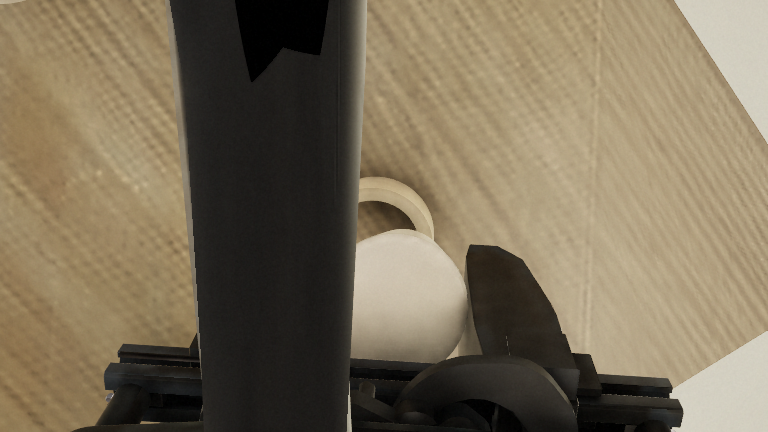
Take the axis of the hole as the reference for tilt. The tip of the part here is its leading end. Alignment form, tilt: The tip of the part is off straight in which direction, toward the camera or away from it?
The tip is off straight by 17° away from the camera.

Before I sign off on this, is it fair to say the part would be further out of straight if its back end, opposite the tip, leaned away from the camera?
No

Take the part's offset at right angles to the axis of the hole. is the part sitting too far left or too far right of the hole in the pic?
too far right

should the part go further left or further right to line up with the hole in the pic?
further left
